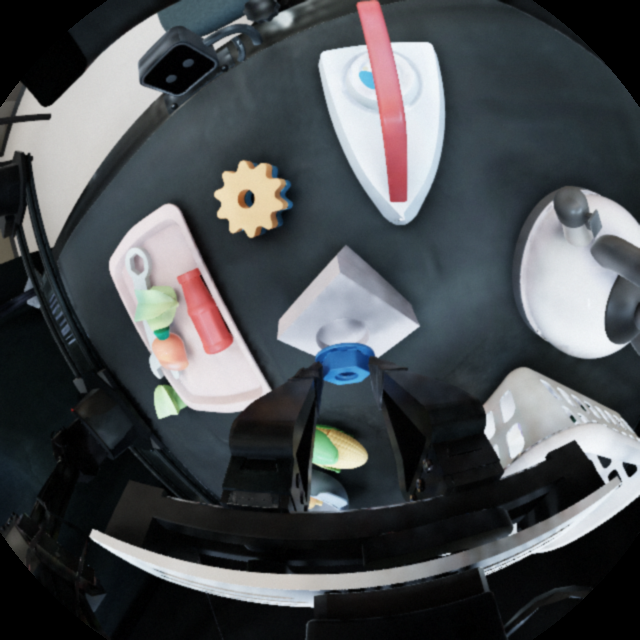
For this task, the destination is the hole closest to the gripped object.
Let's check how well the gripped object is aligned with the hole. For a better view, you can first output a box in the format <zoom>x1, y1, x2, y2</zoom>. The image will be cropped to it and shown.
<zoom>270, 270, 420, 420</zoom>
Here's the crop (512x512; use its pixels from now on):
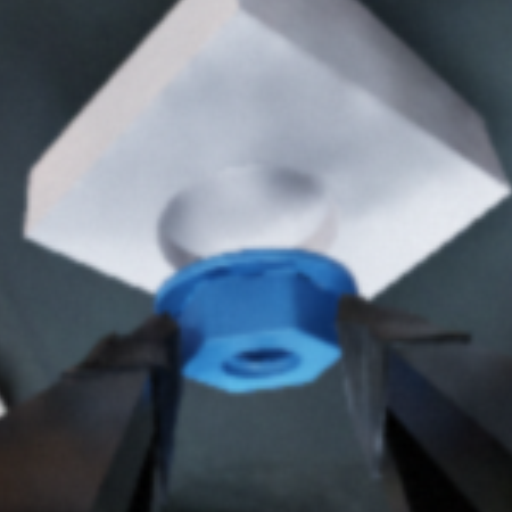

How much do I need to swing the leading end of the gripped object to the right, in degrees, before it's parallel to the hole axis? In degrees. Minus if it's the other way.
-2.3

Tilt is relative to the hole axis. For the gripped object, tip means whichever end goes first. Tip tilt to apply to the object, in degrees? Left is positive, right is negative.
+2.3°

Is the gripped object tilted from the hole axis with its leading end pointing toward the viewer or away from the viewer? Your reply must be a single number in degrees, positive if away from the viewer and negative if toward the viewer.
-11.6

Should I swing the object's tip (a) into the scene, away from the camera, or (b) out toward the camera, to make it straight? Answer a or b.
a

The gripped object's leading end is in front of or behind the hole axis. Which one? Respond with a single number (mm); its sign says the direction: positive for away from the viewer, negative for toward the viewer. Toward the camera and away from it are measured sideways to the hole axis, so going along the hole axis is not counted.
-8
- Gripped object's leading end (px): (255, 295)
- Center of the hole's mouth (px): (248, 231)
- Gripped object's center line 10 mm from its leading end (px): (260, 350)
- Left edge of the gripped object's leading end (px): (155, 305)
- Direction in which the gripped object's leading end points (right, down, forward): [-0.04, -0.83, 0.56]
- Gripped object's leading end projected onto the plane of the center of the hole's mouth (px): (243, 203)
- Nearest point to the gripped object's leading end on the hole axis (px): (261, 322)
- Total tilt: 11.8°
